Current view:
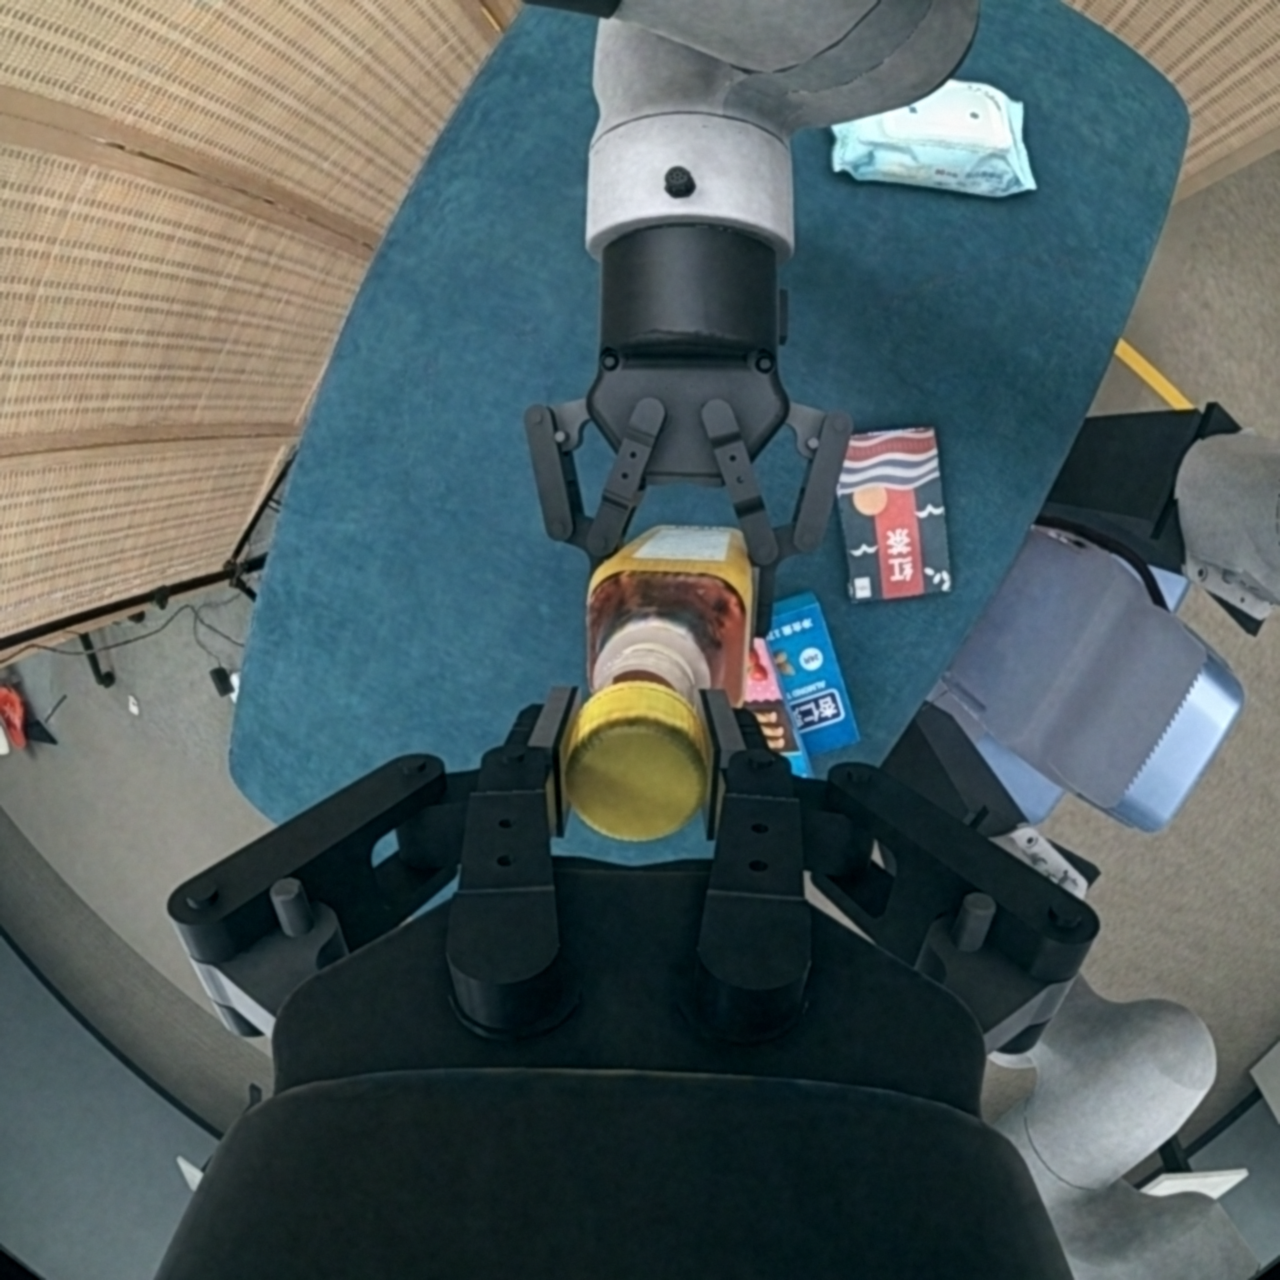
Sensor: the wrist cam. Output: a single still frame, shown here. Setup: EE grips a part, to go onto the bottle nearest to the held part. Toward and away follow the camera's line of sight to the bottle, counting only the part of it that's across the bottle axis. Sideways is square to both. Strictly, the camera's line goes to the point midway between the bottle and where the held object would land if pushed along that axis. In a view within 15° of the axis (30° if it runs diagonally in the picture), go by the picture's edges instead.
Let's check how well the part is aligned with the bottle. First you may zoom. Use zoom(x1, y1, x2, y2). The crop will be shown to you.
zoom(590, 600, 800, 810)
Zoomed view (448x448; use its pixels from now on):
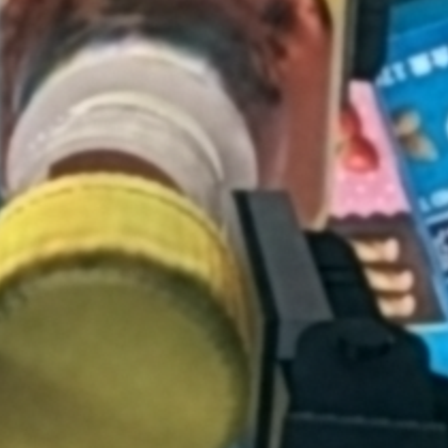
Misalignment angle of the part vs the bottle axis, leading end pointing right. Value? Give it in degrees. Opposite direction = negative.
-10
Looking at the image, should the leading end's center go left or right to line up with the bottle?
left
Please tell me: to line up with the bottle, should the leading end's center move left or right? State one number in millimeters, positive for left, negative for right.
+2.2
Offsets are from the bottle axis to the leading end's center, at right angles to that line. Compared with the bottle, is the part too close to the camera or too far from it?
Too far
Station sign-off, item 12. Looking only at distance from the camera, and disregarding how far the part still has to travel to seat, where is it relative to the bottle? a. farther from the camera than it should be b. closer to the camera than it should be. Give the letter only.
a
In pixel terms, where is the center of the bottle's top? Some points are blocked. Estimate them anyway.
[106, 233]
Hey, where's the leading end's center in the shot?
[101, 295]
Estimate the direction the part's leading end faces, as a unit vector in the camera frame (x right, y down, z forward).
[0.01, -0.34, 0.94]
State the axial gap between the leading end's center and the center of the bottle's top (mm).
12.8
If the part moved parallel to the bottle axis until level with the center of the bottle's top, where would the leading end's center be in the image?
[119, 251]
